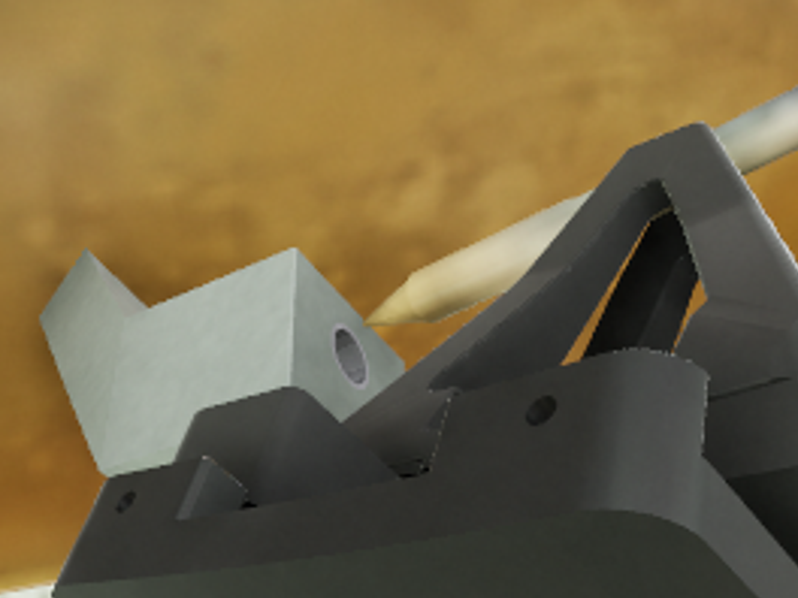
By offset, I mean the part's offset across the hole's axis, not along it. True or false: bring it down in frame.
True
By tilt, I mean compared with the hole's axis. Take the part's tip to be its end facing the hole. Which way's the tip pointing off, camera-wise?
Away from the camera.
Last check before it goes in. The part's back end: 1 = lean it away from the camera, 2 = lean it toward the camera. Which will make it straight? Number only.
1
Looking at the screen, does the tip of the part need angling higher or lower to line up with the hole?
Higher
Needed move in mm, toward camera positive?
9 mm
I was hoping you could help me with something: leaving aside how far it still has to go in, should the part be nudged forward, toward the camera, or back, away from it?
forward
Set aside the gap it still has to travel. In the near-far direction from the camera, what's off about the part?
It's too far from the camera.
